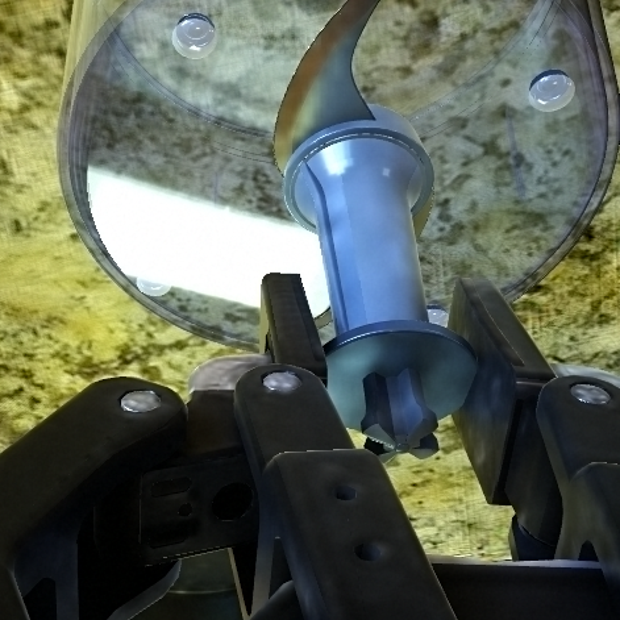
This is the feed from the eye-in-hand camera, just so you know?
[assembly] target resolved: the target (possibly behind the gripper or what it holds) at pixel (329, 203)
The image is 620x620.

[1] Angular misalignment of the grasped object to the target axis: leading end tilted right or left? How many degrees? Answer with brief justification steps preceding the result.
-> Leading end at (352, 156)
50 mm back along its center line: (385, 351)
If it were straight, that would be at (369, 354)
The difference has a component of 15.3 px right
At about 6.19 px/mm, that's 15.3 / 6.19 = 2.5 mm
Its rear end leans asin(2.5 / 50) = 3° that way, so its leading end points left
Answer: 3 degrees left

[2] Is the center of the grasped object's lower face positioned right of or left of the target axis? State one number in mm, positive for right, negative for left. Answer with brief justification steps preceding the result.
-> Leading end at (352, 156), target at (329, 203)
Gap along the axis ≈ 3.0 mm
Pushed straight on, it lands at (351, 146)
Its miss has a component of 25.9 px right
Scale that way ≈ 4.91 px/mm
Offset = 25.9 / 4.91 = 5.3 mm
Answer: 5.3

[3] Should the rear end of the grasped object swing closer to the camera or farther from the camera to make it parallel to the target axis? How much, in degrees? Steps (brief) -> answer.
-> Leading end at (352, 156)
50 mm back along its center line: (385, 351)
If it were straight, that would be at (369, 354)
The difference has a component of 1.3 px closer to the camera
At about 3.77 px/mm, that's 1.3 / 3.77 = 0.3 mm
Its rear end leans asin(0.3 / 50) = 0° that way
Answer: 0 degrees

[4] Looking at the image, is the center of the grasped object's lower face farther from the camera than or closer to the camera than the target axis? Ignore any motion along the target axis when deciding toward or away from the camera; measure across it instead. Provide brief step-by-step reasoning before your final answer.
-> Leading end at (352, 156), target at (329, 203)
Gap along the axis ≈ 3.0 mm
Pushed straight on, it lands at (351, 146)
Its miss has a component of 54.5 px closer to the camera
Scale that way ≈ 3.67 px/mm
Offset = 54.5 / 3.67 = 14.9 mm
Answer: closer

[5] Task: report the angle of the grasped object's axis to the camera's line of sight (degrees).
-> 40

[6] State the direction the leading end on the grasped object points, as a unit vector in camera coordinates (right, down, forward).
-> [0.00, -0.75, 0.66]
